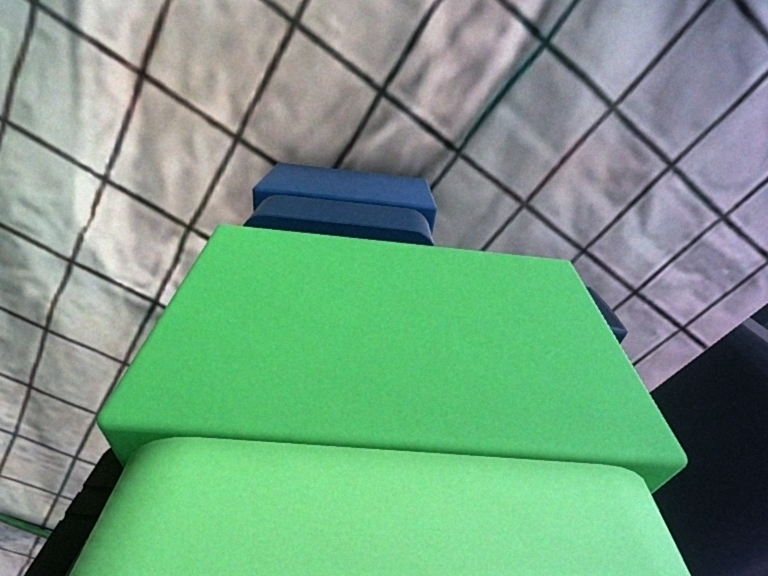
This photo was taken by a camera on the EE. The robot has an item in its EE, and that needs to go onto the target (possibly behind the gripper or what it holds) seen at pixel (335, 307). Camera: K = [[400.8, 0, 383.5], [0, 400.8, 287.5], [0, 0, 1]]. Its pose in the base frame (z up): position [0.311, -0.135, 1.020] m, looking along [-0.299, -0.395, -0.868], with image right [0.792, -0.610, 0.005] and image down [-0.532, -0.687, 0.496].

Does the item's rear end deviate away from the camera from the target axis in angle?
yes
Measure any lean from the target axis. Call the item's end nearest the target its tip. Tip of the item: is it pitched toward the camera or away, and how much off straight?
Toward, 10°
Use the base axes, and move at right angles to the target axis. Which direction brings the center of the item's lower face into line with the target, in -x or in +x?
-x
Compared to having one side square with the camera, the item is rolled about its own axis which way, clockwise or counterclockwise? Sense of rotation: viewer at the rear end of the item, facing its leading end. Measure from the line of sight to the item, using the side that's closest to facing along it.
clockwise
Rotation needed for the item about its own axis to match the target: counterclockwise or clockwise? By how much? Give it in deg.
0 degrees
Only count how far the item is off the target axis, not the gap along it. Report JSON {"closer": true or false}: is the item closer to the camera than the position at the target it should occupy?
{"closer": true}
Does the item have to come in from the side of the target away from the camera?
No
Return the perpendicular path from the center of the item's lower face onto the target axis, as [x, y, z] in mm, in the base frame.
[-19.9, -1.3, 0.0]
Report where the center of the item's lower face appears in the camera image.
(379, 358)
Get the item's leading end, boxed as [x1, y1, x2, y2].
[216, 222, 572, 441]
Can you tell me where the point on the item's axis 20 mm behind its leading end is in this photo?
(378, 442)
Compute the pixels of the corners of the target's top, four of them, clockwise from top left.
(236, 210), (441, 231), (412, 382), (247, 369)
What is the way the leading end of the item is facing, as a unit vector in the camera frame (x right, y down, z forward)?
[0.01, -0.64, 0.77]
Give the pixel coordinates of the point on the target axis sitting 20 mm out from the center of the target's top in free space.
(328, 344)
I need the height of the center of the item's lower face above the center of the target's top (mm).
42.0 mm
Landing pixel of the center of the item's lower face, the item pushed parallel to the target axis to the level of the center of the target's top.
(380, 271)
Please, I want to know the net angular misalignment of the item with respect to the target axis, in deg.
10 degrees
